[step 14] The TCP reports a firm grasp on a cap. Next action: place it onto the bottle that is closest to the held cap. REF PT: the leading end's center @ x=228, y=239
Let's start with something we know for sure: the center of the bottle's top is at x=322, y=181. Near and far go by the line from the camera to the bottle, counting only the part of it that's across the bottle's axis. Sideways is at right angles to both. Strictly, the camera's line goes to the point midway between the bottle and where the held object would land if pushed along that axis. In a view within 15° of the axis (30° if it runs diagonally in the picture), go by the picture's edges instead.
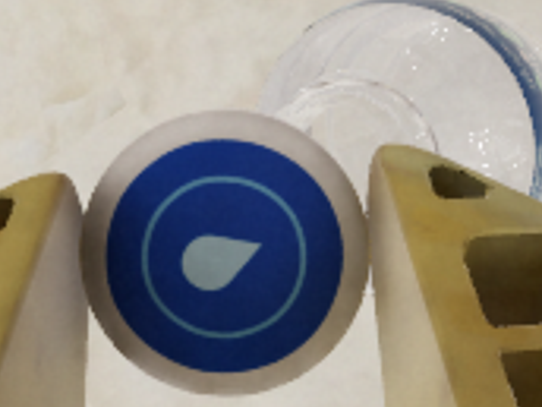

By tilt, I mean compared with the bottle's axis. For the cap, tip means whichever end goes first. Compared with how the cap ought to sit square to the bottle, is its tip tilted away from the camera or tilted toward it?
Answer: Away from the camera

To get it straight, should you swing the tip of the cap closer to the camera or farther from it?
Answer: closer
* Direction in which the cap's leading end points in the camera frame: [0.03, -0.01, 1.00]
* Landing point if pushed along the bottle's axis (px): x=324, y=193
